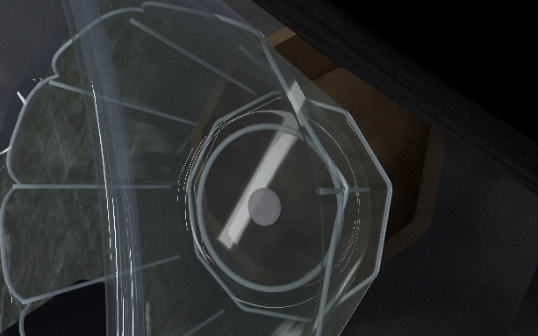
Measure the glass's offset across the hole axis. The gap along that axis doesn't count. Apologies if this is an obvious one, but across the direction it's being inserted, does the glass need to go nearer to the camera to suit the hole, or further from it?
nearer

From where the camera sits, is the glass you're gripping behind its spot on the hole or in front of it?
Behind

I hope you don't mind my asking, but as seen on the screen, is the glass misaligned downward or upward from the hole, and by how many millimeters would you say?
Downward, 16.1 mm

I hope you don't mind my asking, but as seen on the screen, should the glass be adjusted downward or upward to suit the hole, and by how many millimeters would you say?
Upward, 16.1 mm

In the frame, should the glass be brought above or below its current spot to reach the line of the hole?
Above

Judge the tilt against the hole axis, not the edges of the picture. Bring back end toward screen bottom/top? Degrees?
Toward screen top, 4°

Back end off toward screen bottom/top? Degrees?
Toward screen bottom, 4°

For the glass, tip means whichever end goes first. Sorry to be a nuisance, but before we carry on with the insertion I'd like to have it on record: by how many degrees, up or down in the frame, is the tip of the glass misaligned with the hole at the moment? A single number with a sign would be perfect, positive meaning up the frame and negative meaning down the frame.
+4°
